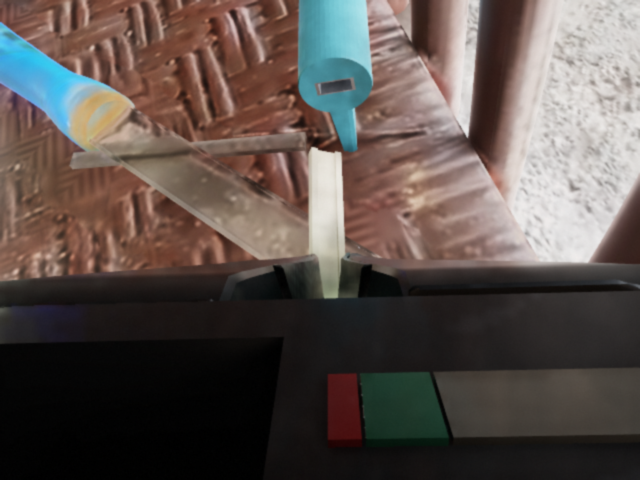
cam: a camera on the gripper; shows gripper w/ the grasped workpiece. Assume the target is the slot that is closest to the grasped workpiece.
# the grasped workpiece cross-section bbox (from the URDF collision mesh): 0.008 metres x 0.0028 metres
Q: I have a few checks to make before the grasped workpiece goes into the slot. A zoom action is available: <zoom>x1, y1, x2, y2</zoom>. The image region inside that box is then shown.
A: <zoom>230, 10, 460, 240</zoom>
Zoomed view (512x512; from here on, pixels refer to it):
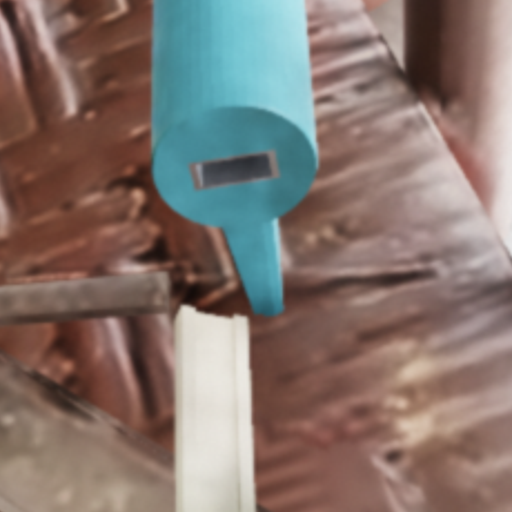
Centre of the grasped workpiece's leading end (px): (211, 318)
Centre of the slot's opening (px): (234, 170)
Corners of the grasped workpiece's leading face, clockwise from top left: (181, 305), (247, 317), (239, 330), (174, 319)
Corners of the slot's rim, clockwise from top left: (195, 164), (267, 153), (272, 176), (201, 187)
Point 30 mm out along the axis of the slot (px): (240, 362)
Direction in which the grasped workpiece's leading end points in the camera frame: [-0.01, -0.89, 0.46]
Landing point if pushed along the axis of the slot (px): (208, 173)

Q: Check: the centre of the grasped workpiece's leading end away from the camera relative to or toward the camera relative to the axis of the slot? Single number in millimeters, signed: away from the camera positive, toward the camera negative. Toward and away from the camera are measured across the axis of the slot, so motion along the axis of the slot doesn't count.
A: 0.3

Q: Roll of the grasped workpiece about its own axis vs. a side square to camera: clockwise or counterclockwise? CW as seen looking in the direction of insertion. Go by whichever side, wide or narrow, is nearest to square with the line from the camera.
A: Clockwise

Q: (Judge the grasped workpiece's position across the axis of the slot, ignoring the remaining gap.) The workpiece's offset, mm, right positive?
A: -3.3 mm

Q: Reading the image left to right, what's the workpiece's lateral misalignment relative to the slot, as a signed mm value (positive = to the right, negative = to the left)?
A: -3.3 mm

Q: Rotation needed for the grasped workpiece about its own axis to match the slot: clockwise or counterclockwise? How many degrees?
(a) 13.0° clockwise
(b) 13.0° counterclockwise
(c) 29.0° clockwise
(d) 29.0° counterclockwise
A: d

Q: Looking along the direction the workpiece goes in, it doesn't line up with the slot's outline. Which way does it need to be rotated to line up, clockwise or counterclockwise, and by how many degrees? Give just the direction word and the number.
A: counterclockwise 29.0
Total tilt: 2.4°
